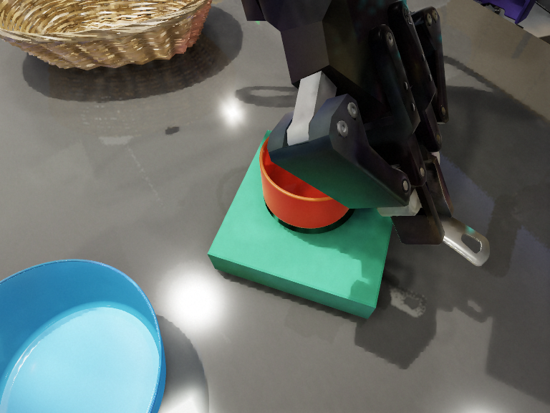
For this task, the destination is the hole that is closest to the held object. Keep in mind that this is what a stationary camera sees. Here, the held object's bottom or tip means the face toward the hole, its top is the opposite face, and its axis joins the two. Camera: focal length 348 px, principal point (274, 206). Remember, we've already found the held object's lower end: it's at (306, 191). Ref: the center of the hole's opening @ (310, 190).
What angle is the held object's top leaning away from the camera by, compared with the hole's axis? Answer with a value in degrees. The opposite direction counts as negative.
4
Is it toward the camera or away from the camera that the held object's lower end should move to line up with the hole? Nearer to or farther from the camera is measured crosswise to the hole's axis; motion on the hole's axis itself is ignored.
Away
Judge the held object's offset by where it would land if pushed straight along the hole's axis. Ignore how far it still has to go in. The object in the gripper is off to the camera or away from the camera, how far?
To the camera, 3.4 mm.
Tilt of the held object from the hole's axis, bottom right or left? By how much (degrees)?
Left, 3°
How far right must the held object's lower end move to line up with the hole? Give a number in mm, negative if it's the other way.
2.3
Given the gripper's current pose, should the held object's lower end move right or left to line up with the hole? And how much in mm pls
Right, 2.3 mm
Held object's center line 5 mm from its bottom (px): (307, 186)
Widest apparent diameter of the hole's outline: 95 px
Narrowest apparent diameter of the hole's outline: 80 px
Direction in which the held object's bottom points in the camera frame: [-0.02, 0.58, 0.81]
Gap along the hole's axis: 4.0 mm
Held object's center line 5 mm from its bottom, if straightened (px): (307, 187)
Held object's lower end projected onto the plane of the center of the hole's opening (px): (306, 194)
